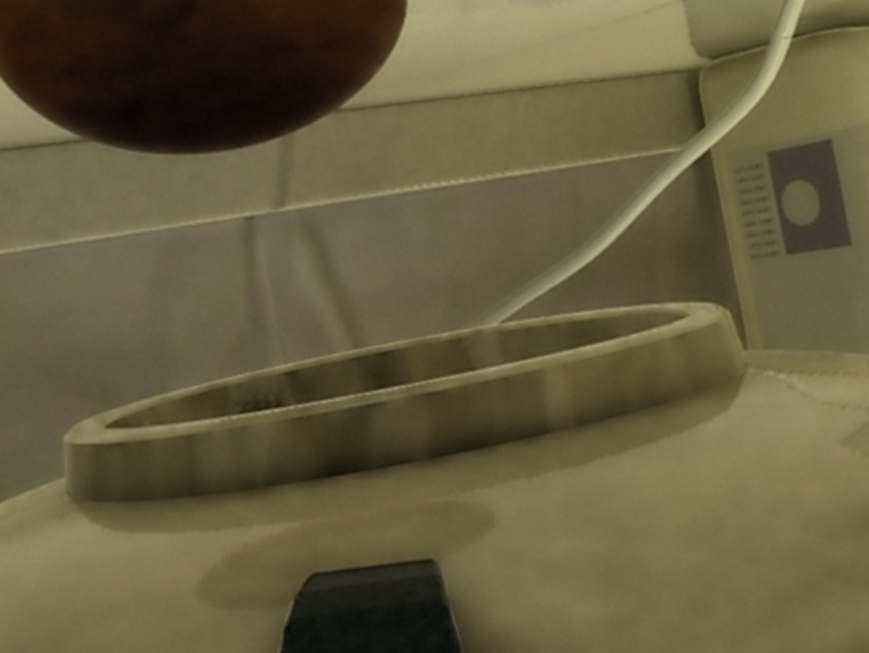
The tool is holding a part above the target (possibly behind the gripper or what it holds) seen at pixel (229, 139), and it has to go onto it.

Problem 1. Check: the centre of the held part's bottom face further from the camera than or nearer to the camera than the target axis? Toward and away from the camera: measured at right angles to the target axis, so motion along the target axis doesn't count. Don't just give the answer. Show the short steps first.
Leading end at (394, 360), target at (229, 139)
Gap along the axis ≈ 33.2 mm
Pushed straight on, it lands at (348, 112)
Its miss has a component of 5.2 px nearer to the camera
Scale that way ≈ 0.75 px/mm
Offset = 5.2 / 0.75 = 6.9 mm
Answer: Nearer
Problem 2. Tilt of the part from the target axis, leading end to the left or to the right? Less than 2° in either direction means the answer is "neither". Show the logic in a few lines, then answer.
Leading end at (394, 360)
20 mm back along its center line: (424, 511)
If it were straight, that would be at (422, 511)
The difference has a component of 2.4 px to the right
At about 7.65 px/mm, that's 2.4 / 7.65 = 0.3 mm
Its rear end leans asin(0.3 / 20) = 1° that way, so its leading end points to the left
Answer: neither
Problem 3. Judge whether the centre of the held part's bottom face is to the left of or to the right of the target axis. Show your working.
Leading end at (394, 360), target at (229, 139)
Gap along the axis ≈ 33.2 mm
Pushed straight on, it lands at (348, 112)
Its miss has a component of 122.6 px to the right
Scale that way ≈ 7.43 px/mm
Offset = 122.6 / 7.43 = 16.5 mm
Answer: Right
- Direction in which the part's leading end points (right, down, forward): [-0.19, -0.98, 0.04]
